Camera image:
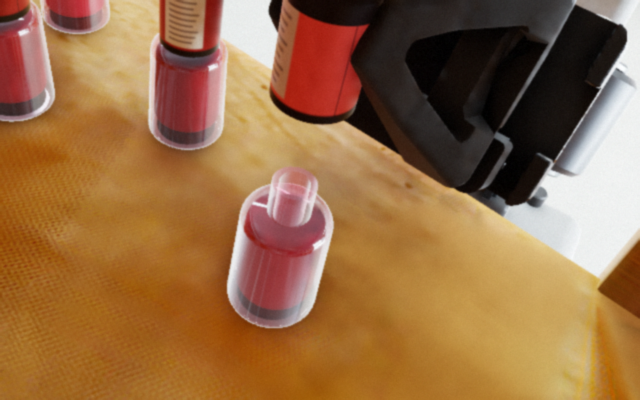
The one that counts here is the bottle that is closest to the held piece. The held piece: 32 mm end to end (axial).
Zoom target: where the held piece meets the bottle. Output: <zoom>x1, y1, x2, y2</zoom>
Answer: <zoom>150, 0, 440, 290</zoom>
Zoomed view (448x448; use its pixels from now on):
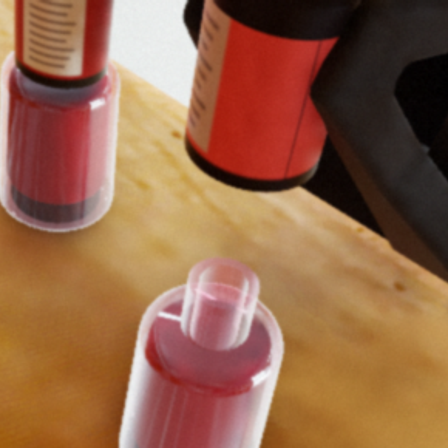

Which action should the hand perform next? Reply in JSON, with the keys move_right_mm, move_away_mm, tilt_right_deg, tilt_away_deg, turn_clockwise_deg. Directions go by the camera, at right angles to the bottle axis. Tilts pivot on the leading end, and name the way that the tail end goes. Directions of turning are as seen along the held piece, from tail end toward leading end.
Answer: {"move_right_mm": 0.3, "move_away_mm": -0.5, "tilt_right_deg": 0, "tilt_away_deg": -2, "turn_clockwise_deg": 0}

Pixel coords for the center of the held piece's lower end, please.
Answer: (251, 149)

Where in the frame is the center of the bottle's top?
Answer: (224, 282)

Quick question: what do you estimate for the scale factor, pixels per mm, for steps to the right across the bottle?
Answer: 5.6

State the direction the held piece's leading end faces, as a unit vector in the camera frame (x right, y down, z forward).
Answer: [-0.19, 0.70, 0.69]

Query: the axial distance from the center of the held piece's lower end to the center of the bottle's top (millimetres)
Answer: 30.1 mm

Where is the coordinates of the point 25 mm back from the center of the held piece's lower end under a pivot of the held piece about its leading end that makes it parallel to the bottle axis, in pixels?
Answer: (281, 9)
